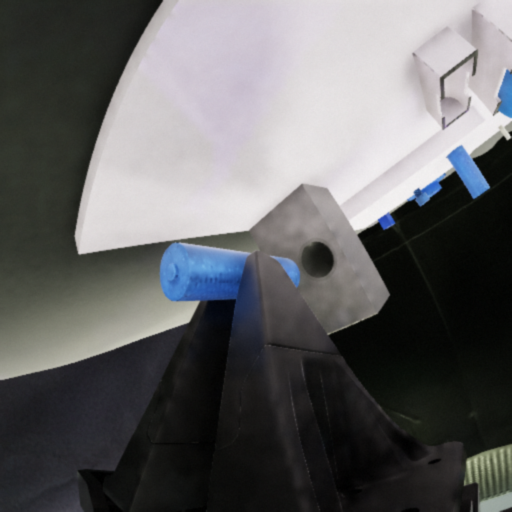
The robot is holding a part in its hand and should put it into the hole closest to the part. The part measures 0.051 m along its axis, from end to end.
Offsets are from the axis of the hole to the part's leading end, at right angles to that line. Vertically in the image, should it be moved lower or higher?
Higher
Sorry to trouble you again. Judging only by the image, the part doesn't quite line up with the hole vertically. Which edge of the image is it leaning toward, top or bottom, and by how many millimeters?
Bottom, 2.0 mm
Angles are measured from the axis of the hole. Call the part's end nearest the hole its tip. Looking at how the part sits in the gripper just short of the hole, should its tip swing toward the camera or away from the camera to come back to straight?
Its tip should swing 5° toward the camera.
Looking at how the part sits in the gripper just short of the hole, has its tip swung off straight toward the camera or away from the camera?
Its tip has swung 5° away from the camera.
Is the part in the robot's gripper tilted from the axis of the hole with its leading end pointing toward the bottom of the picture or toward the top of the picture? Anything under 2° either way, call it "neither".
down
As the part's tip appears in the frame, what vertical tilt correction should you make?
Tip tilted up
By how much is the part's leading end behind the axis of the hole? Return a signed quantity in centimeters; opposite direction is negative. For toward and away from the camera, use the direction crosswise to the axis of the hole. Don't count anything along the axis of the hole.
+0.41
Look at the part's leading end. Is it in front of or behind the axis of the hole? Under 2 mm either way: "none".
behind
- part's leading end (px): [284, 277]
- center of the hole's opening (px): [316, 259]
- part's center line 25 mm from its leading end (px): [241, 275]
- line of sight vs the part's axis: 33°
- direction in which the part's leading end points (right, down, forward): [0.63, 0.09, 0.77]
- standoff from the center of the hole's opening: 2.20 cm
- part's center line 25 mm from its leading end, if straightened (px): [240, 293]
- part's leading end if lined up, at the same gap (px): [291, 269]
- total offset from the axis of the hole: 0.46 cm
